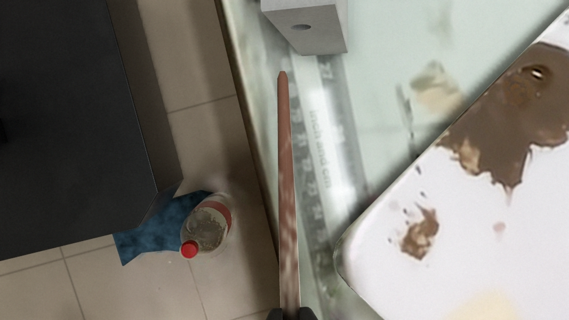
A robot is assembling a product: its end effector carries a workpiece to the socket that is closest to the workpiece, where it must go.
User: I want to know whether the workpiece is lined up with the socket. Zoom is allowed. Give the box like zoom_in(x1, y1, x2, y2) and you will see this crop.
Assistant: zoom_in(170, 0, 380, 210)
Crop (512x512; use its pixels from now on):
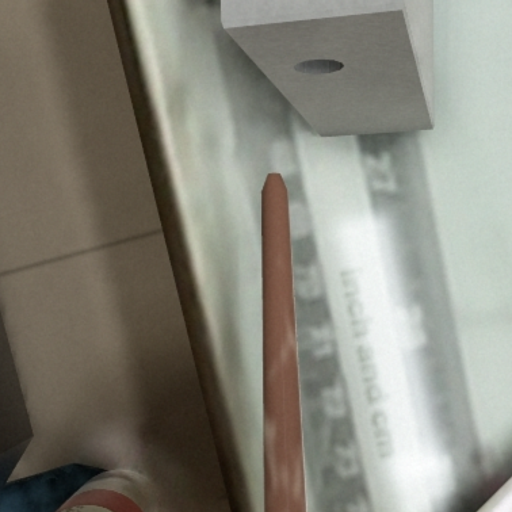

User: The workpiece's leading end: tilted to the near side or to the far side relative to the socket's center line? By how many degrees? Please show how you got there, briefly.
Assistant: If it were straight, the workpiece would be seen about 81° from end-on
It's seen about 77° from end-on
Its back end leans 81 - 77 = 4° to the near side, so its leading end points to the far side
=> Far side, 4 degrees

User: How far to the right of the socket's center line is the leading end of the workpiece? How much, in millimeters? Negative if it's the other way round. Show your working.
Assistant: Leading end at [274, 174], socket at [318, 66]
Gap along the axis ≈ 12.0 mm
Pushed straight in, it lands at [271, 70]
Its miss has a component of 47.1 px left
Scale that way ≈ 8.54 px/mm
Offset = 47.1 / 8.54 = 5.5 mm
=> -5.5

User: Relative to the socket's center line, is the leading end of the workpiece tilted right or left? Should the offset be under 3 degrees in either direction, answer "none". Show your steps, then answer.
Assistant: Leading end at [274, 174]
30 mm back along its center line: [282, 426]
If it were straight, that would be at [279, 425]
The difference has a component of 3.3 px right
At about 8.3 px/mm, that's 3.3 / 8.3 = 0.4 mm
Its back end leans asin(0.4 / 30) = 1° that way, so its leading end points left
=> none

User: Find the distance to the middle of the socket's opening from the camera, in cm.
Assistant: 10.7 cm

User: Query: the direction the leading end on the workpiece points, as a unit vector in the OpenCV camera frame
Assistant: [-0.03, -1.00, -0.01]

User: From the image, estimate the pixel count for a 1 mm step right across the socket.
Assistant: 8.6

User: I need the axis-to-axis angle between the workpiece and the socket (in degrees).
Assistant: 4 degrees
